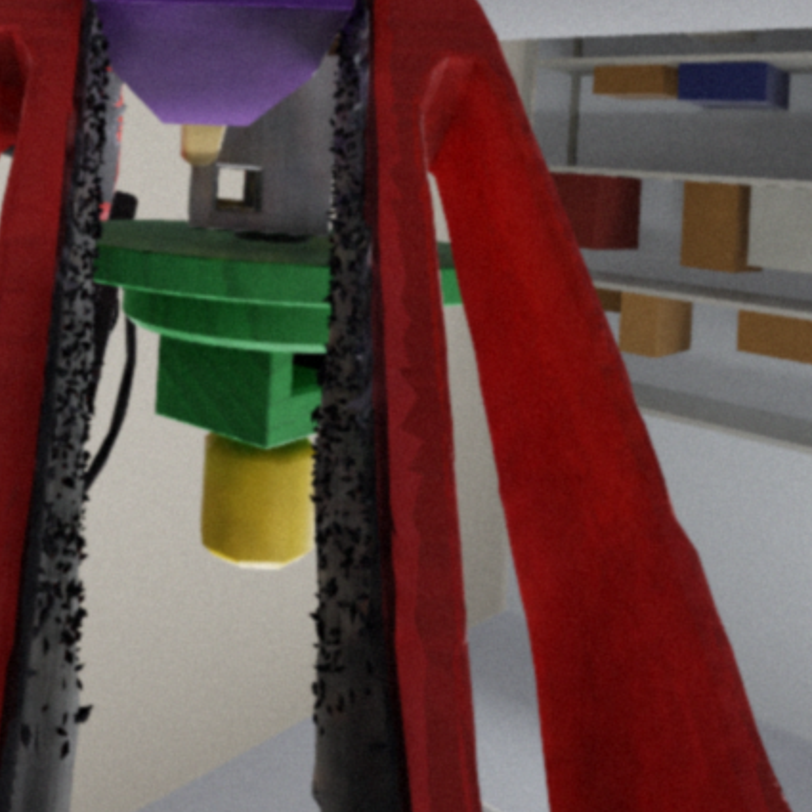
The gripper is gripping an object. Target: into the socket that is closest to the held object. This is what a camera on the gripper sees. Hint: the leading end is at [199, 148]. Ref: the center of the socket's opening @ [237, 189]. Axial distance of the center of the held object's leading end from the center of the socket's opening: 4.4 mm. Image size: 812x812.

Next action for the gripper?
Swing the object's rear end 8.6 degrees down in the image, pivoting on its leading end. Roll it 2.2 degrees clockwise, as seen from its rear end. Move the object 5.5 mm right and 5.7 mm down in the image. Then guide it straight in.
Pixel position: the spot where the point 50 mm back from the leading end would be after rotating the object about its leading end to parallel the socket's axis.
[210, 145]
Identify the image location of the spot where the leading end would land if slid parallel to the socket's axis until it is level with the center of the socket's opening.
[198, 148]
